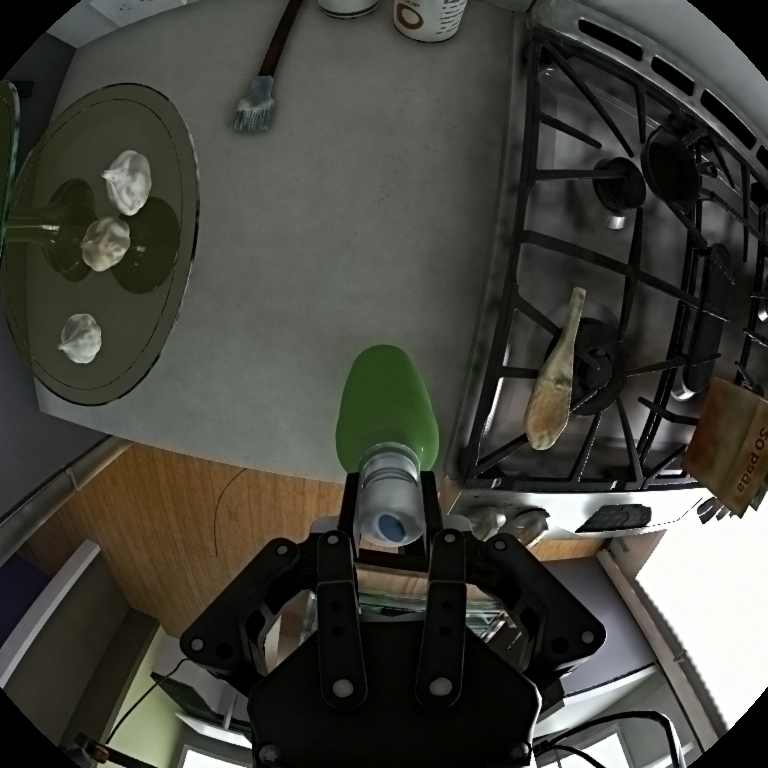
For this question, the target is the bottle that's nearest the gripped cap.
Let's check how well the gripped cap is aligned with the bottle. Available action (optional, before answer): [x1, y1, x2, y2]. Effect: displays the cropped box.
[330, 450, 440, 560]
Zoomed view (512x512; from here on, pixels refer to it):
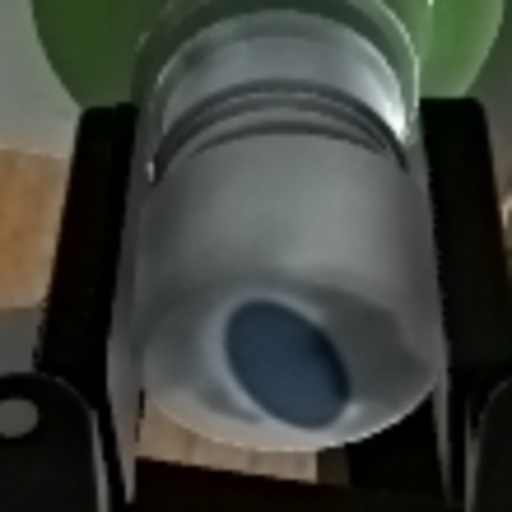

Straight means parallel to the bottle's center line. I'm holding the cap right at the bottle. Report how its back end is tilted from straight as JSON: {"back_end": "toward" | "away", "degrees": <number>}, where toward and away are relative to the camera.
{"back_end": "away", "degrees": 8}

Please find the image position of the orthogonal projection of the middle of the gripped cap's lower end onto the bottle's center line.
[283, 244]

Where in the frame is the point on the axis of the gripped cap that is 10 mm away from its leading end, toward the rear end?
[287, 312]

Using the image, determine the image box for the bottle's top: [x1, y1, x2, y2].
[157, 121, 407, 313]

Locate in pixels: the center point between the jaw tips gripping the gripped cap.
[285, 167]

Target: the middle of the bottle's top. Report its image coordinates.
[282, 222]

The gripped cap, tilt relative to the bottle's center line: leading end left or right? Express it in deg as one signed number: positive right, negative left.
1

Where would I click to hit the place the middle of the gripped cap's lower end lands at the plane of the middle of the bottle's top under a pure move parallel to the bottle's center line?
[285, 216]

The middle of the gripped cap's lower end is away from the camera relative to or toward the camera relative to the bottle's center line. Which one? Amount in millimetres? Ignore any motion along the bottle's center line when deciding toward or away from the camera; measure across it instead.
0.7 mm toward

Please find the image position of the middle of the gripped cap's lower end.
[286, 238]

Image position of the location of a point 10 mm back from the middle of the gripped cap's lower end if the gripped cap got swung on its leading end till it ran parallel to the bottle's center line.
[289, 302]

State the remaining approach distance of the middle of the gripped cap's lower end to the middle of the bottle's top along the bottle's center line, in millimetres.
3.8 mm

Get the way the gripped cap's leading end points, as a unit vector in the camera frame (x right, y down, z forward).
[0.01, -0.45, 0.89]

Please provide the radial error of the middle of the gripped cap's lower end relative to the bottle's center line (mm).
0.8
